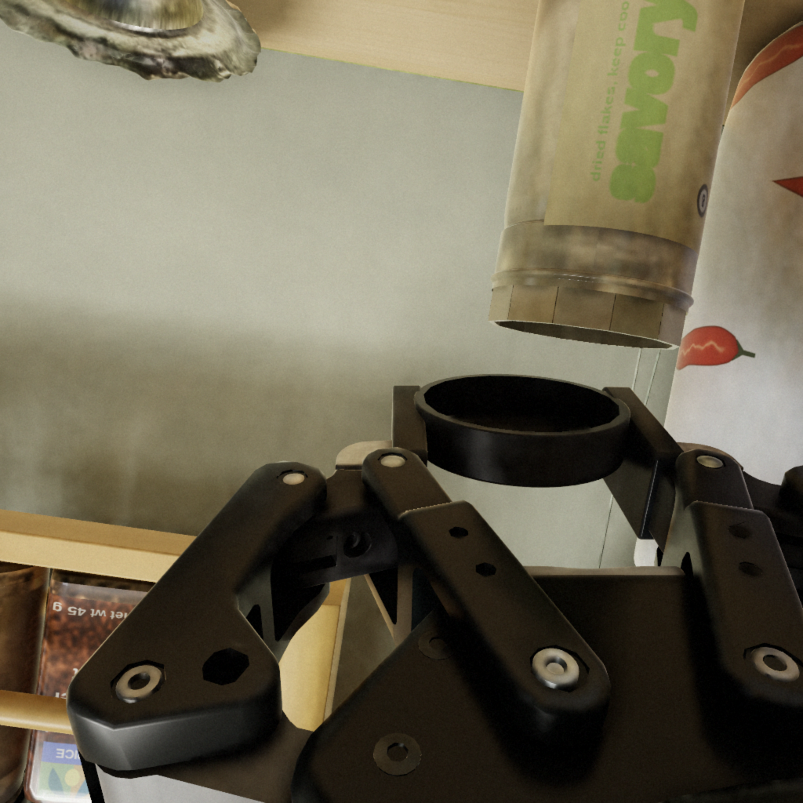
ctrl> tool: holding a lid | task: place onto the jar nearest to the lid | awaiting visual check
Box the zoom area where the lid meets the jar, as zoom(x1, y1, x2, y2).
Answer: zoom(280, 120, 740, 580)
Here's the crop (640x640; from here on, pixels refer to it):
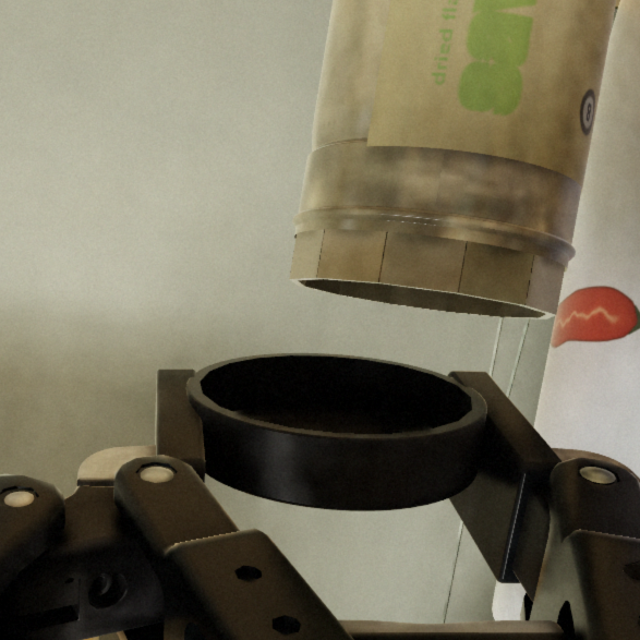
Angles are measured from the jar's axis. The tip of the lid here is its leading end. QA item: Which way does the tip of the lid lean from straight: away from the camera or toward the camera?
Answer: The tip leans 15° toward the camera.
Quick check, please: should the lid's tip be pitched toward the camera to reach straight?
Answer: No
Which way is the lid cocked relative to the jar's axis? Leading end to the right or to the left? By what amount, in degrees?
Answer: left, 4 deg
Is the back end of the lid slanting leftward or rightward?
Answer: It slants rightward.
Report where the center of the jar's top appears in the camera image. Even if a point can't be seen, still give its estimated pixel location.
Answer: (418, 299)
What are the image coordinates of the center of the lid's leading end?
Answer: (333, 389)
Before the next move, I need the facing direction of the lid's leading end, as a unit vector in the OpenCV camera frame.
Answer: [0.02, -0.96, -0.29]
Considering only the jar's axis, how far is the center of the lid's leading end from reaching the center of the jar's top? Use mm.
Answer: 17.3 mm
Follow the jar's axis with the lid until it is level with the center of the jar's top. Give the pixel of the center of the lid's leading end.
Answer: (349, 288)
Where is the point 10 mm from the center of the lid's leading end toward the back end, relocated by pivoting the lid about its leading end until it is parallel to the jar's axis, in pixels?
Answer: (323, 446)
